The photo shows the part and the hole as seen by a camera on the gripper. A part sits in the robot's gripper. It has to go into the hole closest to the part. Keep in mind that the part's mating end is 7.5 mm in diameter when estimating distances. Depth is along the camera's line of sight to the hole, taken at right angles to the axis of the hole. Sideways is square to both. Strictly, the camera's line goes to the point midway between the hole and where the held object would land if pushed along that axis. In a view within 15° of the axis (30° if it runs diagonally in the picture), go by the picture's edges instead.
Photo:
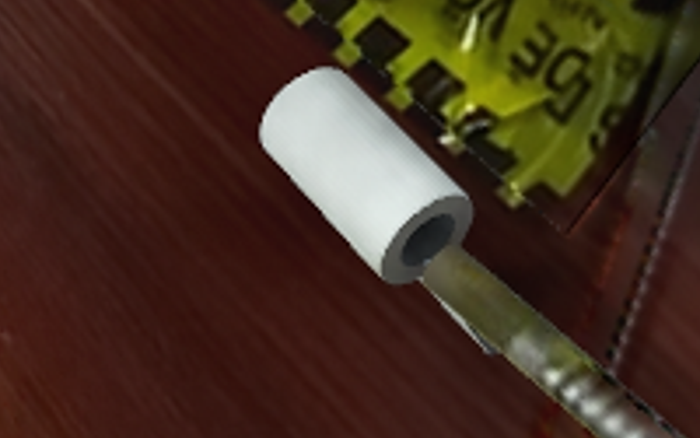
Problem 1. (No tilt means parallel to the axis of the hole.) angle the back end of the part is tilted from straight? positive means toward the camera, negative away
-5.0°
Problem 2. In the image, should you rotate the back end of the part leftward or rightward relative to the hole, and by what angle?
Leftward, 5.9°
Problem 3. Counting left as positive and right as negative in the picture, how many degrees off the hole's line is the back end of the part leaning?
-5.9°
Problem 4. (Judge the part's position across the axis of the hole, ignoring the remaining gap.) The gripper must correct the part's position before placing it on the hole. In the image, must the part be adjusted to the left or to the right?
To the right
